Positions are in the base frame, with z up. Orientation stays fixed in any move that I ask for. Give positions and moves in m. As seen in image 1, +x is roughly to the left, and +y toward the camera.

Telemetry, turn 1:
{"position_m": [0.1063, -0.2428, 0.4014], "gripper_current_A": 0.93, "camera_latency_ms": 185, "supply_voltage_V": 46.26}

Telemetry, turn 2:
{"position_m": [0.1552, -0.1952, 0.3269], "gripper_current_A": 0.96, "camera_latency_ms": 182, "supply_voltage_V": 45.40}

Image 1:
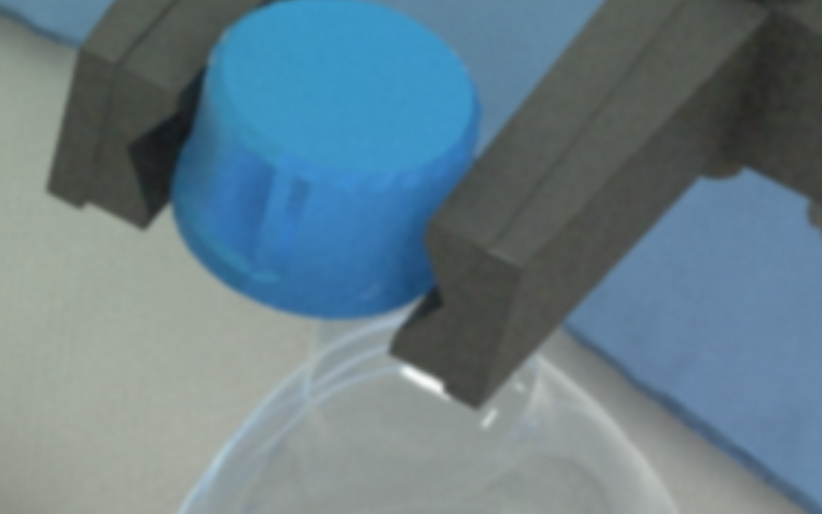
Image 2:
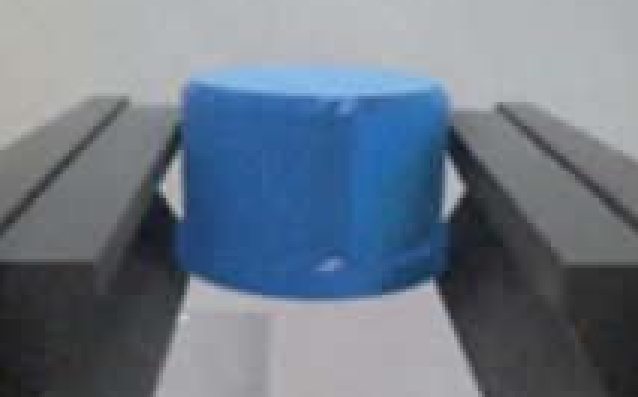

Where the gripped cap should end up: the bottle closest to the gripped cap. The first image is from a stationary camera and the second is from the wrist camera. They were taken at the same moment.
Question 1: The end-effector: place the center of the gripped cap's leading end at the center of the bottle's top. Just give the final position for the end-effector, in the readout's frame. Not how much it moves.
[0.1423, -0.1820, 0.3184]
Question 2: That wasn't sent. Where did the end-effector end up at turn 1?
[0.1063, -0.2428, 0.4014]
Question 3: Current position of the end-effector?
[0.1552, -0.1952, 0.3269]
